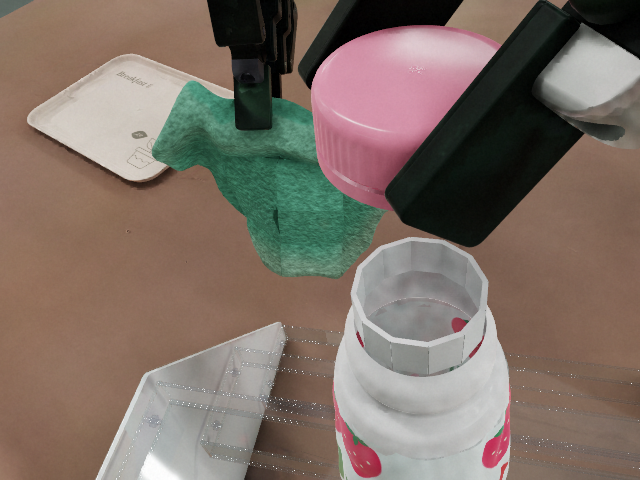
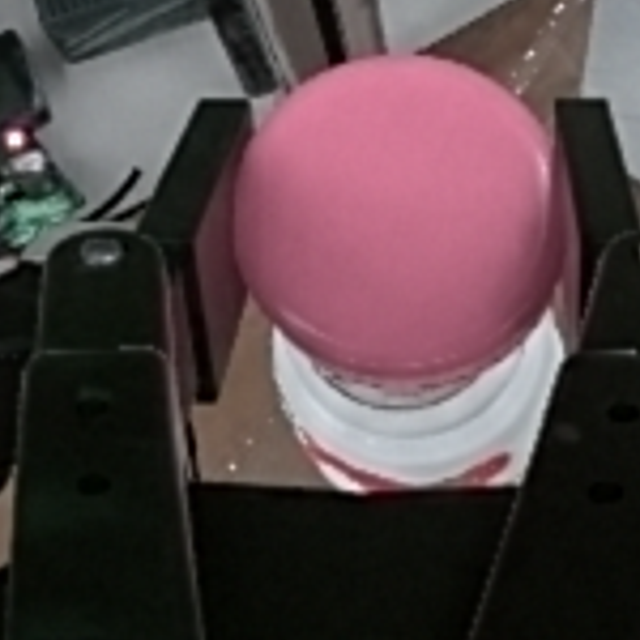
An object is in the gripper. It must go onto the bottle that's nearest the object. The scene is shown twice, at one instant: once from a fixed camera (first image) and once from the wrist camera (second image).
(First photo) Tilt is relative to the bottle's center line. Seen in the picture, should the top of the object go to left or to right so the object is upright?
left

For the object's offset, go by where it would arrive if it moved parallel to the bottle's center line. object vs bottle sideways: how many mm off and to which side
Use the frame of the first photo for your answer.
1 mm, left

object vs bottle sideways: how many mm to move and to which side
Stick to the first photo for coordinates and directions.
1 mm, right

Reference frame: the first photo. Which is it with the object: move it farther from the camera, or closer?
Move it closer to the camera, 5 mm.

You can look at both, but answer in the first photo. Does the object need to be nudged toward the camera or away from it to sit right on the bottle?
Toward it

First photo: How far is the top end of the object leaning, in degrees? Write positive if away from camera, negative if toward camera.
+2°
